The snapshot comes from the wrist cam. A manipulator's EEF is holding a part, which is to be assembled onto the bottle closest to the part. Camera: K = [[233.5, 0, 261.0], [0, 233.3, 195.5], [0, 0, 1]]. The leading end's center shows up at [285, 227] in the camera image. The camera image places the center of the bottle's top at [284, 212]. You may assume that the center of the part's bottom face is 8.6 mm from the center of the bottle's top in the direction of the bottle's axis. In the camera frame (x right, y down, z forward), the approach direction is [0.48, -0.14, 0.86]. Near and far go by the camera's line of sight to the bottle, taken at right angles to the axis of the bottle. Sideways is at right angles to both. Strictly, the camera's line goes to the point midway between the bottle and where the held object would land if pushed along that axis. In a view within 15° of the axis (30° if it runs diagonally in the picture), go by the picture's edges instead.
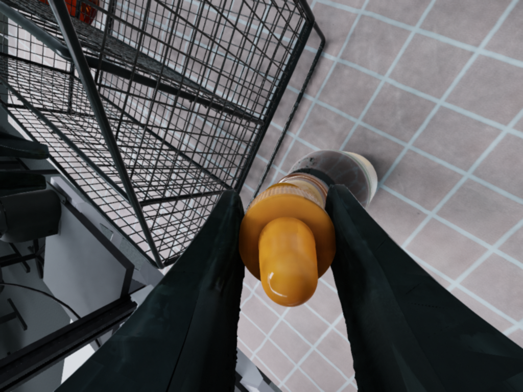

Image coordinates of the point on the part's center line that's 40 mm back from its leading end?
[287, 275]

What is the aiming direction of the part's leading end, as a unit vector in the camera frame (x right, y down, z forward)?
[0.09, -0.12, 0.99]

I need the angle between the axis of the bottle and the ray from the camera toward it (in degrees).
26°

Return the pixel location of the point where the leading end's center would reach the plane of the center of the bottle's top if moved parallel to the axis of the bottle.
[293, 221]

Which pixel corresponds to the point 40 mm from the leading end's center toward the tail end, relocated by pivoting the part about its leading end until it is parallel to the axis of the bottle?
[217, 270]

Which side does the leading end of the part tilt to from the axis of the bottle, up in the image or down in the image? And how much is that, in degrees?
Up, 11°

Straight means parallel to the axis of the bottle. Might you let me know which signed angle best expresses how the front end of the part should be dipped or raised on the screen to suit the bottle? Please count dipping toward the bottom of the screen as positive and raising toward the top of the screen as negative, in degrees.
+11°

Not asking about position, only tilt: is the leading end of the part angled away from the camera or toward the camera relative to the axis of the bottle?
Away

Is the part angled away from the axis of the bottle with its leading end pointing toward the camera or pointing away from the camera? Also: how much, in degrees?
Away, 21°

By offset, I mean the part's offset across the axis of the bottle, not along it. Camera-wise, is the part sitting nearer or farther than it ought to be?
nearer

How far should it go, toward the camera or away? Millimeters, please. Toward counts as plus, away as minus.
-2 mm
